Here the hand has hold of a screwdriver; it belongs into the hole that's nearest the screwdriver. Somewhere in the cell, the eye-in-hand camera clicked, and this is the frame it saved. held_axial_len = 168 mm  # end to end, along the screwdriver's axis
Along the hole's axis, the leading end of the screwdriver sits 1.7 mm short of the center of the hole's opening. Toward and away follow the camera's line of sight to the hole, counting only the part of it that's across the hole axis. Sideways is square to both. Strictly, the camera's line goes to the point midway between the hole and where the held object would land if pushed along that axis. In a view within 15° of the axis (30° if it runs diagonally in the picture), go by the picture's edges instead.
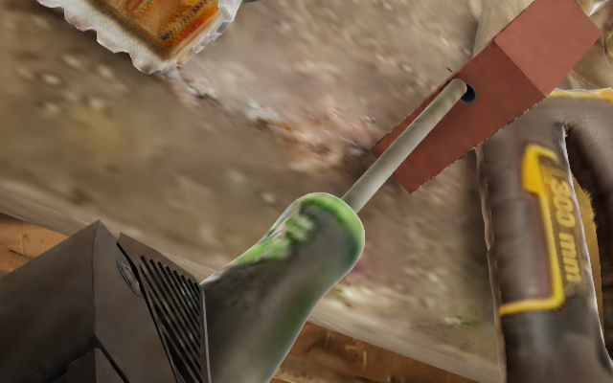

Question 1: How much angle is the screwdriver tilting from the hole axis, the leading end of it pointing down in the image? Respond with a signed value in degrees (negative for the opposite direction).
-1

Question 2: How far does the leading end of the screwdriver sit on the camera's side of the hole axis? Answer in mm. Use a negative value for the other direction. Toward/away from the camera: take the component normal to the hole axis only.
+2

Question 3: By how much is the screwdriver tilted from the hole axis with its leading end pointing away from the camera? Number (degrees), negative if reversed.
+1

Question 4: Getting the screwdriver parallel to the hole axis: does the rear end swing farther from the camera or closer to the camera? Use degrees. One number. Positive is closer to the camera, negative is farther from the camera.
-1
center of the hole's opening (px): (465, 92)
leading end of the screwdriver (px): (459, 85)
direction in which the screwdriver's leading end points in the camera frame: [0.60, -0.56, 0.58]
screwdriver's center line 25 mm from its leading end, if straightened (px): (418, 125)
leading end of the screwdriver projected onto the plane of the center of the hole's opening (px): (462, 82)
